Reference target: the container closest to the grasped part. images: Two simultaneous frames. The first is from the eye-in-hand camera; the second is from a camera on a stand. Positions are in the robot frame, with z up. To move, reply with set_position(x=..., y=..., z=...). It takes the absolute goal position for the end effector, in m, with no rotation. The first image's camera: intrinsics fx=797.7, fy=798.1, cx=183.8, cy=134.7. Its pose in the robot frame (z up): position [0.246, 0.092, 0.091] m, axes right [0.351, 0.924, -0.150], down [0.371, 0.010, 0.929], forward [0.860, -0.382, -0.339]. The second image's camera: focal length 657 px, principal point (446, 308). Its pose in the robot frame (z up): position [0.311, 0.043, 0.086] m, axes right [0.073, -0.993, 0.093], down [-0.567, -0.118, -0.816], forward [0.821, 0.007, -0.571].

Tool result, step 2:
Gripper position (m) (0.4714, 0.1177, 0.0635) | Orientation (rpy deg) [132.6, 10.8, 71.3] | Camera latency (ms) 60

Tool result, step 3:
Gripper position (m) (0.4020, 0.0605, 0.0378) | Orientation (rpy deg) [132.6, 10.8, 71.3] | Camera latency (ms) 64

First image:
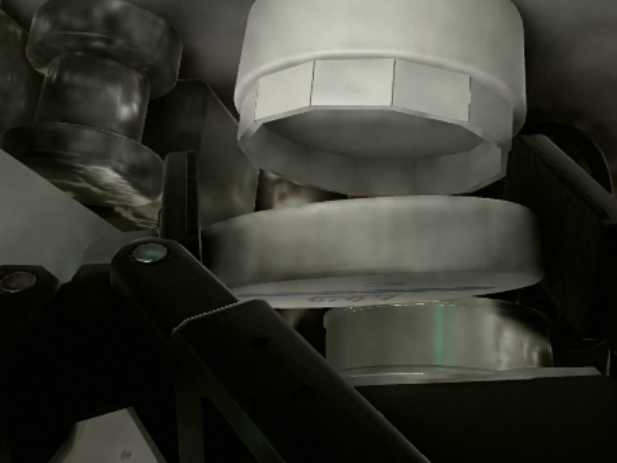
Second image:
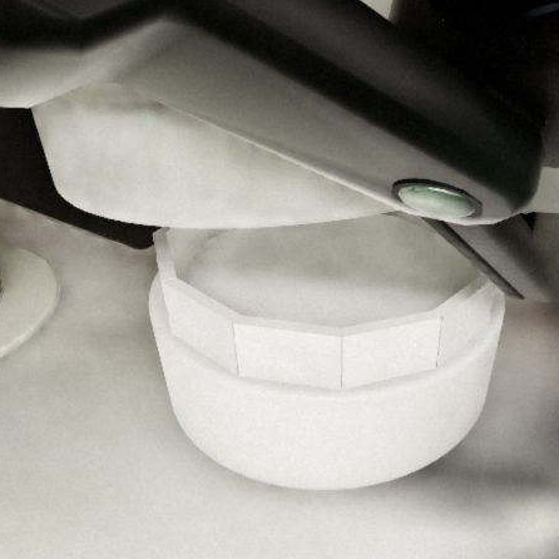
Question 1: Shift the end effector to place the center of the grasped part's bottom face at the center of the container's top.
set_position(x=0.4131, y=0.0600, z=0.0192)

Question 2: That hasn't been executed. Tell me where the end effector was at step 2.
(0.4714, 0.1177, 0.0635)

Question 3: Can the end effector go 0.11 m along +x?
set_position(x=0.5120, y=0.0605, z=0.0378)
